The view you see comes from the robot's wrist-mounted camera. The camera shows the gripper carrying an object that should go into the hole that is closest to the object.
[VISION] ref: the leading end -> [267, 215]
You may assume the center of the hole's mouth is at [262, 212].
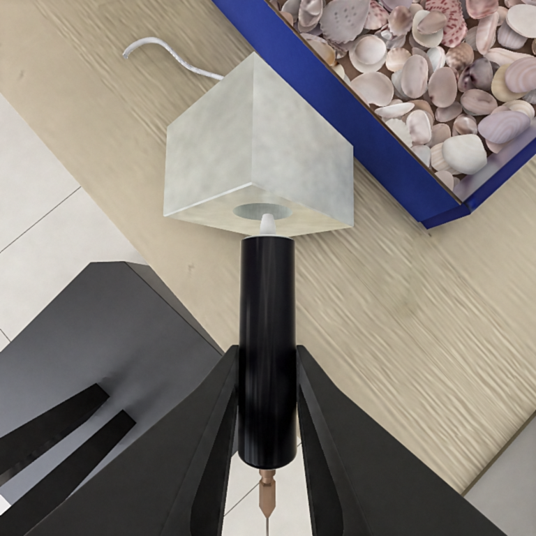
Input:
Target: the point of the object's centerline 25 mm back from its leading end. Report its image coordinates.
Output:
[267, 272]
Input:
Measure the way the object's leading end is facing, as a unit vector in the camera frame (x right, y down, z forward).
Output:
[0.00, -1.00, 0.10]
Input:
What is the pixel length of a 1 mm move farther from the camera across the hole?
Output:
0.6
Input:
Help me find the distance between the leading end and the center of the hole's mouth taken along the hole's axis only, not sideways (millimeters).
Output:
2
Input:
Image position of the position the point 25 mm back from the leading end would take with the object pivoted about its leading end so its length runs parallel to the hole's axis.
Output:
[266, 272]
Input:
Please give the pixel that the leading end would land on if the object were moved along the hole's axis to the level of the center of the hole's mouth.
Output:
[267, 211]
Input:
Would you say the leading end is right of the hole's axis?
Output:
yes
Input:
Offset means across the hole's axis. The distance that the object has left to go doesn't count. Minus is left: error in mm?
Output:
2 mm
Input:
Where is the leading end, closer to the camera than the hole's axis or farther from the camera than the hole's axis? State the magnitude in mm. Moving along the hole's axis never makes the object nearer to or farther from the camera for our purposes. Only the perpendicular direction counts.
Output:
2 mm closer
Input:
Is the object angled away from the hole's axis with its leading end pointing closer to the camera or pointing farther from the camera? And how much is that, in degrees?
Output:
1 deg farther
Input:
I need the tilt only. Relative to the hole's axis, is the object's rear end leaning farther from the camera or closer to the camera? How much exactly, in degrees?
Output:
1 deg closer
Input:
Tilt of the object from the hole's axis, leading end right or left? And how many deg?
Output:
1 deg left
